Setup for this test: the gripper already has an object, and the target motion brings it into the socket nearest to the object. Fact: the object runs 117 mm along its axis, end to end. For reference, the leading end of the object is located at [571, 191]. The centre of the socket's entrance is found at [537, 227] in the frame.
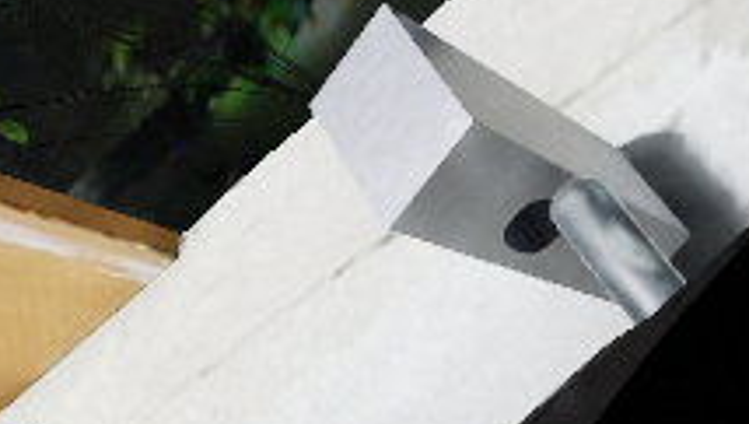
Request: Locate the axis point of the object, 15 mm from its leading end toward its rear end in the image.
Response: [634, 271]
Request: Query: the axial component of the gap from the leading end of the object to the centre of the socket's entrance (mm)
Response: 5.3 mm
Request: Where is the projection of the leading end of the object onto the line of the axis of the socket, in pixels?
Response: [553, 249]
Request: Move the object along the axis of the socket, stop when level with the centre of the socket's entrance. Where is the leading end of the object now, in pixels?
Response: [553, 168]
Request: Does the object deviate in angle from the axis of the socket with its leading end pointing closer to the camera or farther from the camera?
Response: Closer
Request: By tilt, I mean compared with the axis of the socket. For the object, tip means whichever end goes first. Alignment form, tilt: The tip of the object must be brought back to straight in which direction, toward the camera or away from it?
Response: The tip must be brought back 14° away from the camera.
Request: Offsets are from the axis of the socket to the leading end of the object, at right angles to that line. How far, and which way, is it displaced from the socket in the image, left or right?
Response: 7.0 mm right
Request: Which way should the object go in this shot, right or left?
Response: It should go left.
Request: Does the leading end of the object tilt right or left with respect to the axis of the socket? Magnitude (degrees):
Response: Left, 1°
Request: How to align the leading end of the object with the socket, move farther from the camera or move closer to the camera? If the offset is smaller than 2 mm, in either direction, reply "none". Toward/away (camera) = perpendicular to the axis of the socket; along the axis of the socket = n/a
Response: Farther
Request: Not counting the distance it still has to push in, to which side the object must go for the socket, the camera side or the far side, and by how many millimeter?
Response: To the far side, 8.2 mm.
